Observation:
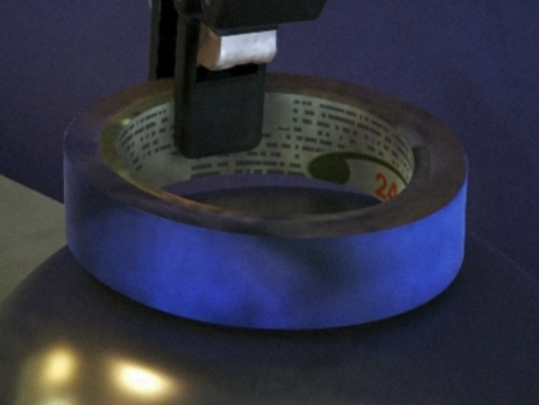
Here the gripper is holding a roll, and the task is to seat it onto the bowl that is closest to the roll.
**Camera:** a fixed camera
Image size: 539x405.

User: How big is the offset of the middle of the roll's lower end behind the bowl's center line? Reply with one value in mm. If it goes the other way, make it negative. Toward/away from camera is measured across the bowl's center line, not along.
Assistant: 10.7
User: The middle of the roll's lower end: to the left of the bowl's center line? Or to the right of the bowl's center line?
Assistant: Left
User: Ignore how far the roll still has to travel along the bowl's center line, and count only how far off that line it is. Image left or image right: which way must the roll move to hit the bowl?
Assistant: Image right
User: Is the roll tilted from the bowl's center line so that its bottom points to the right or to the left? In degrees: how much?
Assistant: 0°
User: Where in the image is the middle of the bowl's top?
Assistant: (299, 262)
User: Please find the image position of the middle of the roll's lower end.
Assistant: (266, 235)
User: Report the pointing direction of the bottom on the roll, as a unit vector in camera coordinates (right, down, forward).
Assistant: [-0.06, 0.91, 0.41]
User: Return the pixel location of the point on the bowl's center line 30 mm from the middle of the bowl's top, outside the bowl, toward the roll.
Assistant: (306, 146)
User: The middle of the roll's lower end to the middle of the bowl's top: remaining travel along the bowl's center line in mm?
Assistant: 1.5 mm
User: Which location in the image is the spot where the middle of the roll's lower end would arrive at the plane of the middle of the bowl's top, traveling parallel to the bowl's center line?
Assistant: (265, 241)
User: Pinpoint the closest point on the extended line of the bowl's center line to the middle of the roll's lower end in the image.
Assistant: (300, 257)
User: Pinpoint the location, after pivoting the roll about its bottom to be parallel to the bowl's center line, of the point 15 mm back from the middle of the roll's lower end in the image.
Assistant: (268, 178)
